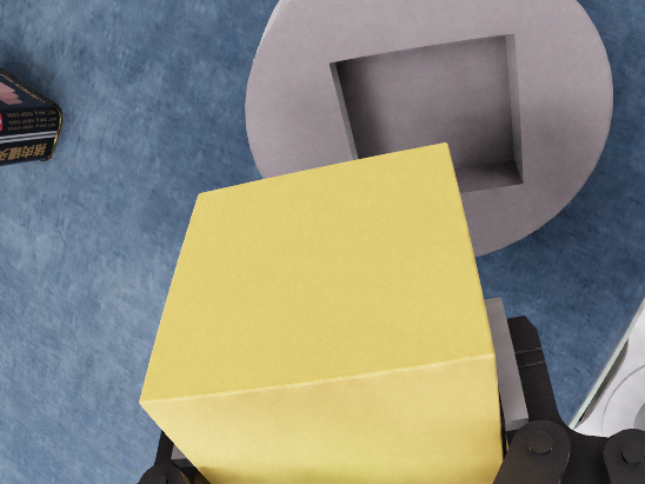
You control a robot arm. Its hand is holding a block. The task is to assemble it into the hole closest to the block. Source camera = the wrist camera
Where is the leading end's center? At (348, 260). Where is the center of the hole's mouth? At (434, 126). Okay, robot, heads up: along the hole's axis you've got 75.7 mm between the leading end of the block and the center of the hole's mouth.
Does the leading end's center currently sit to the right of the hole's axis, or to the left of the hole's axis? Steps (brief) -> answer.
Leading end at (348, 260), hole at (434, 126)
Gap along the axis ≈ 75.7 mm
Pushed straight in, it lands at (350, 131)
Its miss has a component of 84.6 px left
Scale that way ≈ 2.51 px/mm
Offset = 84.6 / 2.51 = 33.7 mm
So: Left
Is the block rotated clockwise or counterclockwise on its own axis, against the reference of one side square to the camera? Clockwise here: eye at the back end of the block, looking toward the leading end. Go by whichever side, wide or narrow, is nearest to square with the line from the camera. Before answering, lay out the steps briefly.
Across its leading end, its midline runs from (240, 279) to (463, 239)
Square to the camera, that would run from (234, 260) to (462, 260)
So it's rolled about 14° counterclockwise
So: Counterclockwise
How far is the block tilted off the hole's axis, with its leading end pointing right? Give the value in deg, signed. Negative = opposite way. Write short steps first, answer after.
Leading end at (348, 260)
50 mm back along its center line: (348, 400)
If it were straight, that would be at (347, 399)
The difference has a component of 1.3 px right
At about 4.09 px/mm, that's 1.3 / 4.09 = 0.3 mm
Its back end leans asin(0.3 / 50) = 0° that way
So: 0
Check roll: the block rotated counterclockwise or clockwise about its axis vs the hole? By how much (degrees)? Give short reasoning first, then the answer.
Across its leading end, its midline runs from (240, 279) to (463, 239)
Matched to the hole, that would run from (239, 277) to (463, 242)
So it's rolled about 2° counterclockwise
So: Counterclockwise, 2 deg
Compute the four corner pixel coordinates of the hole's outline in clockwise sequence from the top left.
(328, 63), (514, 33), (523, 183), (364, 208)
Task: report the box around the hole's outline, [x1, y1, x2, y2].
[328, 33, 523, 208]
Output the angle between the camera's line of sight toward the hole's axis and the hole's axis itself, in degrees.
31 deg
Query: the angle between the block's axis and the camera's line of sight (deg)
43 deg
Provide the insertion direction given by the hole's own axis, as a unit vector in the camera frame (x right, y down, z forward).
[0.00, -0.67, 0.74]
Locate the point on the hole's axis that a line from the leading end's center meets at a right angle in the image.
(460, 253)
